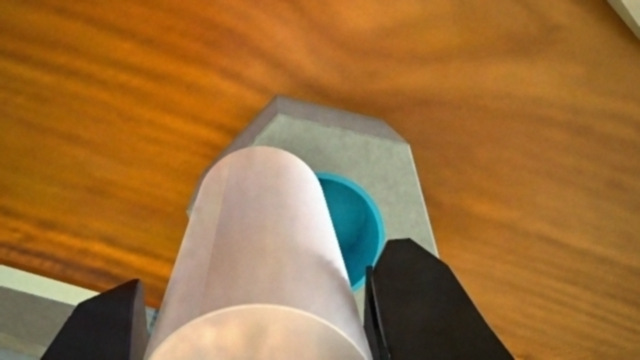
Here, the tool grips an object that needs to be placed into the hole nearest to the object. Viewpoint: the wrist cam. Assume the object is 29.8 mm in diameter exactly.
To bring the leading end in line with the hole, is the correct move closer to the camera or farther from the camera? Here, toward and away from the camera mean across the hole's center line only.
farther

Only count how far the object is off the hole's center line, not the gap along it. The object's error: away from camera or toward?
Toward the camera.

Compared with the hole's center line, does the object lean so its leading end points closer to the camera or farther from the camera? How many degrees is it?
closer, 1°
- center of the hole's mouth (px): [316, 239]
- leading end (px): [261, 208]
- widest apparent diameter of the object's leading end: 127 px
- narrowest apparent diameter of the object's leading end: 121 px
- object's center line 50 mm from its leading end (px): [260, 292]
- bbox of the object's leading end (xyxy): [197, 145, 324, 267]
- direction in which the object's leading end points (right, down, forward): [-0.07, -0.25, 0.97]
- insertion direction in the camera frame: [-0.07, -0.22, 0.97]
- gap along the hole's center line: 22.2 mm
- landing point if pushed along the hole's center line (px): [261, 186]
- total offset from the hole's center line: 20.9 mm
